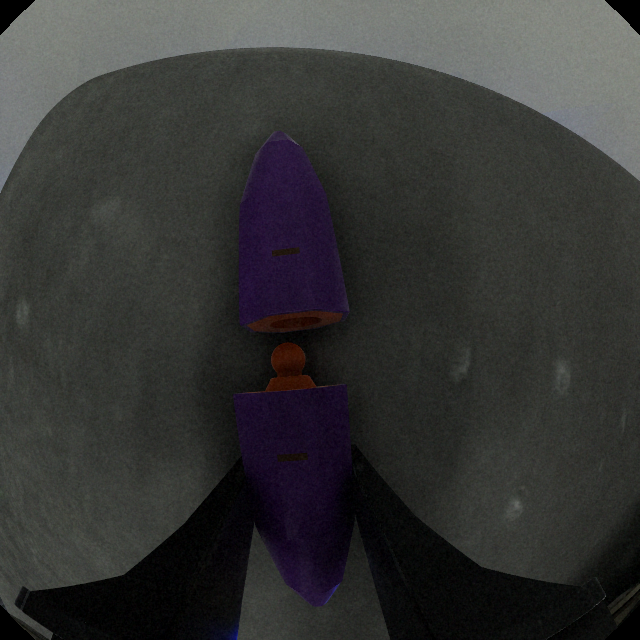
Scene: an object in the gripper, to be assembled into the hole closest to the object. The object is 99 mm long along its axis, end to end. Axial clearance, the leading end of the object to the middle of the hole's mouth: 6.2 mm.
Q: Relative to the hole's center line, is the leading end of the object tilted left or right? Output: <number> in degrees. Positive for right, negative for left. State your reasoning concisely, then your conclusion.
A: Leading end at (286, 342)
50 mm back along its center line: (302, 493)
If it were straight, that would be at (306, 491)
The difference has a component of 4.0 px left
At about 3.07 px/mm, that's 4.0 / 3.07 = 1.3 mm
Its tail end leans asin(1.3 / 50) = 1° that way, so its leading end points right
=> 1
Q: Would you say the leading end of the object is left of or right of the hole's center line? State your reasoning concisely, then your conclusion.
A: Leading end at (286, 342), hole at (295, 322)
Gap along the axis ≈ 6.2 mm
Pushed straight in, it lands at (284, 323)
Its miss has a component of 11.2 px left
Scale that way ≈ 3.07 px/mm
Offset = 11.2 / 3.07 = 3.6 mm
=> left
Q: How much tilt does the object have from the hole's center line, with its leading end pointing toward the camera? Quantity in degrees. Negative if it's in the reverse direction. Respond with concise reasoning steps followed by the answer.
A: If it were straight, the object would be seen about 84° from end-on
It's seen about 82° from end-on
Its tail end leans 84 - 82 = 2° toward the camera, so its leading end points away from the camera
=> -2
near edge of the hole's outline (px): (295, 317)
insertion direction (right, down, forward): [-0.12, -0.98, 0.17]
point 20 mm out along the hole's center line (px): (303, 384)
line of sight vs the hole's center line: 80°
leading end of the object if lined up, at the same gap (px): (298, 341)
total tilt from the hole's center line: 3°
